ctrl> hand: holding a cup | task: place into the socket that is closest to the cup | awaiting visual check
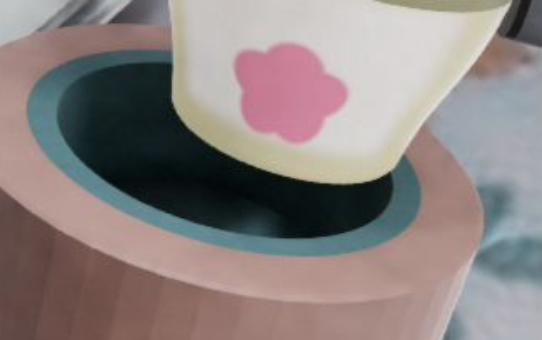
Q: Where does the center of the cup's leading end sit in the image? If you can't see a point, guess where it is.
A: [284, 127]
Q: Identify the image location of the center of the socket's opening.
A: [227, 143]
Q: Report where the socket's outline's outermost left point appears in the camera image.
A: [60, 96]
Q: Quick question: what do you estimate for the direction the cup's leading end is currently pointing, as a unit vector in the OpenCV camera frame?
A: [-0.26, 0.82, 0.50]
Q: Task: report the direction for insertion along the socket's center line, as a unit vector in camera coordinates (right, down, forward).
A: [-0.24, 0.80, 0.55]
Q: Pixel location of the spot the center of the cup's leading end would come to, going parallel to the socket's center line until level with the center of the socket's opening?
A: [280, 142]
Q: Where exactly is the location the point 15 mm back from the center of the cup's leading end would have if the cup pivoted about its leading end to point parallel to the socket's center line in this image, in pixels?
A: [308, 48]
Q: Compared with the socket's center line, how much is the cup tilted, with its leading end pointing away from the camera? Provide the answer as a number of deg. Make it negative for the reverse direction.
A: -3
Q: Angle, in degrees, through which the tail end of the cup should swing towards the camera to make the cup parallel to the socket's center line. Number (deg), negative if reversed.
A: 3
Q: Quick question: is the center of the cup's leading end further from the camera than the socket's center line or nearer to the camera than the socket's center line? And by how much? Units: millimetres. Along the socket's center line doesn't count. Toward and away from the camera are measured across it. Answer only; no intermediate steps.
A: 6 mm further
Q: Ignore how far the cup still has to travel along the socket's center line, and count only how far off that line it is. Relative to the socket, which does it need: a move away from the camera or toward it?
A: toward
